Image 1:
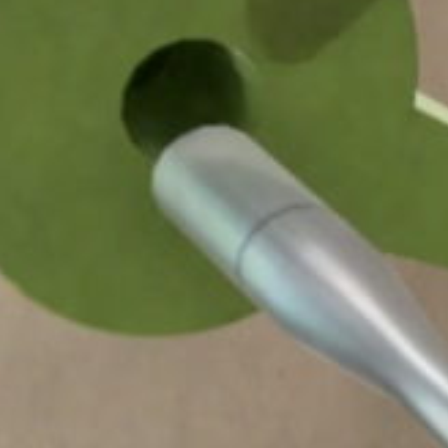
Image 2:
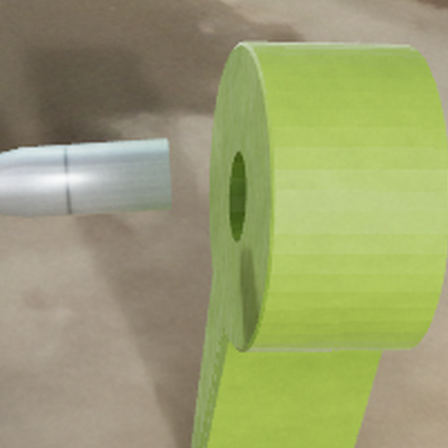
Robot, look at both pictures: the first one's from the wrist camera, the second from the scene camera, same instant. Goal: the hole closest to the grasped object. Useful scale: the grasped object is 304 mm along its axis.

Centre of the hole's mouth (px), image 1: (194, 104)
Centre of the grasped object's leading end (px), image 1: (206, 175)
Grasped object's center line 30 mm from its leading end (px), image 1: (341, 297)
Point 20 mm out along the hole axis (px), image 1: (259, 158)
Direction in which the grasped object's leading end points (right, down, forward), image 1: [-0.58, -0.50, 0.65]
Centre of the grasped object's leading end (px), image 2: (170, 173)
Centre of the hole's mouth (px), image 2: (237, 196)
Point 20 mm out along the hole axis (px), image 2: (141, 196)
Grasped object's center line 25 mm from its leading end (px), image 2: (49, 184)
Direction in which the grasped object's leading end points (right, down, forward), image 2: [1.00, -0.09, 0.02]
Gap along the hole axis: 14 mm
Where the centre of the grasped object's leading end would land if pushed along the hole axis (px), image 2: (234, 174)
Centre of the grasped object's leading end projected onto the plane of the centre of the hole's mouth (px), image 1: (164, 138)

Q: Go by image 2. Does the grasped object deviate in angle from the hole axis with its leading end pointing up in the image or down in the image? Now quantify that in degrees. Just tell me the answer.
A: Up, 5.2 degrees

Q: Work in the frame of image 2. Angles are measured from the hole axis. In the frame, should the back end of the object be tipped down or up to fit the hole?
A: up

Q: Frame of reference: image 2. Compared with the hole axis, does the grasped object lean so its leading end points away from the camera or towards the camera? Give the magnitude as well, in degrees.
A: Towards, 8.9 degrees

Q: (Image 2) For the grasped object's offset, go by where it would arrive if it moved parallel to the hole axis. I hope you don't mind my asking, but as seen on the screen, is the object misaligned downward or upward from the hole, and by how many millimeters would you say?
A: Upward, 5 mm

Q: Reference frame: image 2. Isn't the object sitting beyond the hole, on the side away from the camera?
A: Yes

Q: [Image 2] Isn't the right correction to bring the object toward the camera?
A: Yes

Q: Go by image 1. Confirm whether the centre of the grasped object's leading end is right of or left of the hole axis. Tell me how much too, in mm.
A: Left, 4 mm

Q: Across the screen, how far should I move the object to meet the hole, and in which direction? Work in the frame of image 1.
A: 4 mm to the right
